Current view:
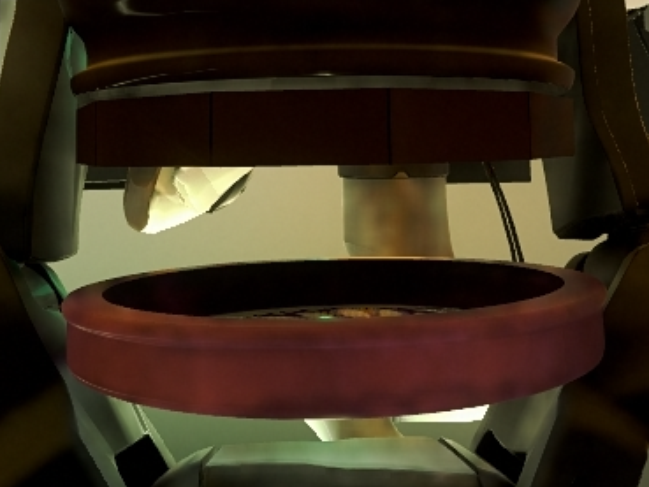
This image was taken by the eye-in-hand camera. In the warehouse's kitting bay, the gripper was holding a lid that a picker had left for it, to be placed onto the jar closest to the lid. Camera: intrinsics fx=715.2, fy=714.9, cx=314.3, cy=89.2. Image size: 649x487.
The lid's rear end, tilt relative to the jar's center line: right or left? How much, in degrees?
right, 0.7 deg
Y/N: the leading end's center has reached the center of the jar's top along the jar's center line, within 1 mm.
no
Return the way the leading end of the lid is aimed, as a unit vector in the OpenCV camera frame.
[-0.03, -0.99, 0.14]
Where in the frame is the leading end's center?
[331, 279]
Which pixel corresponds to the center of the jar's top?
[322, 158]
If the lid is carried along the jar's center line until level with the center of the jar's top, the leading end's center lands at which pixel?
[329, 158]
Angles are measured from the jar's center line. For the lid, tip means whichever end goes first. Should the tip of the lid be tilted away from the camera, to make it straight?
No
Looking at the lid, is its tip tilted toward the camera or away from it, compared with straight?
away
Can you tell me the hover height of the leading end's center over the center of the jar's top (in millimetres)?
15.9 mm
